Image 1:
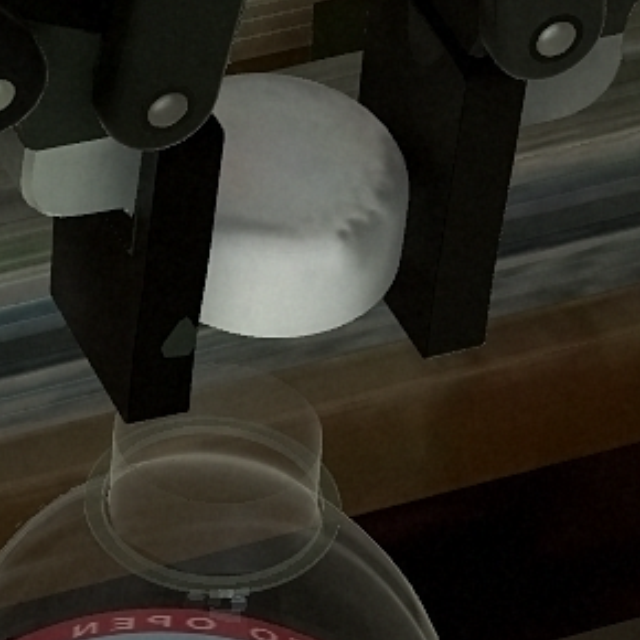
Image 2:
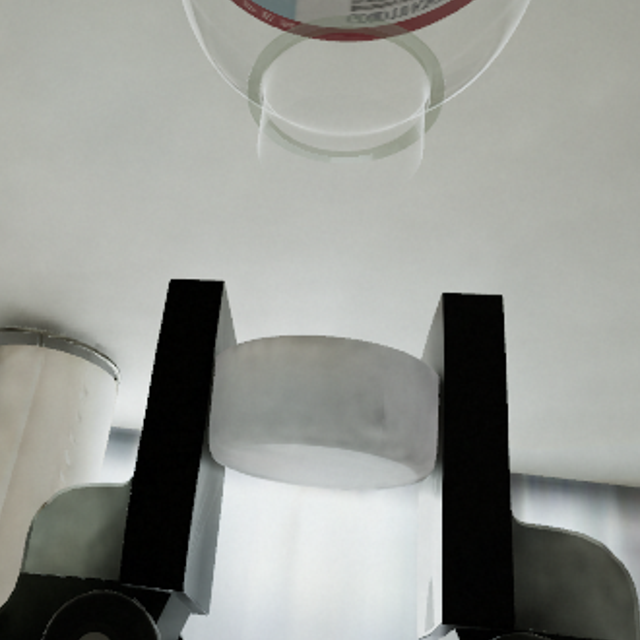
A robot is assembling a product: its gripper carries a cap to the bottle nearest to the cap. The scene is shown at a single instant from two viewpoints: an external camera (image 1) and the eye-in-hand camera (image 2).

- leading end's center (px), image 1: (261, 241)
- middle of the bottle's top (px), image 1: (217, 432)
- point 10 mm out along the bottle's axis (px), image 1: (223, 361)
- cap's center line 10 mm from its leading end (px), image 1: (272, 171)
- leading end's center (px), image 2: (323, 376)
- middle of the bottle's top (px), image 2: (337, 154)
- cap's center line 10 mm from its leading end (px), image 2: (317, 454)
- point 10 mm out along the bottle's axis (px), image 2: (332, 213)
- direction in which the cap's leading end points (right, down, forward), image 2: [0.13, -0.92, 0.36]
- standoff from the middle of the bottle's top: 31.0 mm
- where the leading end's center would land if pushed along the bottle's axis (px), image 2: (340, 181)
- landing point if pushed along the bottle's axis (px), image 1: (243, 464)

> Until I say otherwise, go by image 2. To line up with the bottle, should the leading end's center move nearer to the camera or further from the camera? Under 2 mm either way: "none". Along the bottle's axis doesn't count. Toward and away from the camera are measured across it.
nearer

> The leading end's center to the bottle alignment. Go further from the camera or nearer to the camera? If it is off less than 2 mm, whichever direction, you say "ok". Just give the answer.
nearer

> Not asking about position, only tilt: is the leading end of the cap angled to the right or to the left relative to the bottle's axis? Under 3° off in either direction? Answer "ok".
ok

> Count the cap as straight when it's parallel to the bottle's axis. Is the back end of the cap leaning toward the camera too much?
No

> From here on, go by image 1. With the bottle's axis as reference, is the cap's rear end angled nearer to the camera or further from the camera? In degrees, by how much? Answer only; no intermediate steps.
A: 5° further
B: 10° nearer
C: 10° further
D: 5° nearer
D

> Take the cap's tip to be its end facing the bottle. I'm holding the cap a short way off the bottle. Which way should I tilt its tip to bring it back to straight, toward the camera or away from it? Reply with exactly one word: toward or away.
toward
